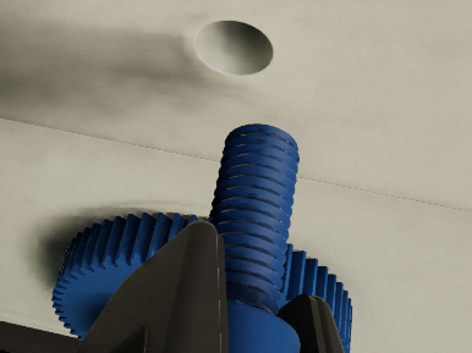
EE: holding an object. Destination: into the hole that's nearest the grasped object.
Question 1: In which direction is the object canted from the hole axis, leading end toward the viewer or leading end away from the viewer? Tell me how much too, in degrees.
toward, 1.8 deg
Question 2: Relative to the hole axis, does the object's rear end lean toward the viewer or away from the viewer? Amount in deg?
away, 1.8 deg
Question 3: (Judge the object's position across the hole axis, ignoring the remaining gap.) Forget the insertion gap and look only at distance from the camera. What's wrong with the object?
Too far from the camera.
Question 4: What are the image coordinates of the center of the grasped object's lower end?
(262, 146)
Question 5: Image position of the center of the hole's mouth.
(233, 49)
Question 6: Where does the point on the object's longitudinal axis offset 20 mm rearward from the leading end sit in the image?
(231, 323)
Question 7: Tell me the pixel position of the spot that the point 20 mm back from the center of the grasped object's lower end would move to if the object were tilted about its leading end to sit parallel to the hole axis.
(233, 320)
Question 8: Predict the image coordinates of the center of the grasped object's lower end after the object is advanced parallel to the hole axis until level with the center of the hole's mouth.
(274, 72)
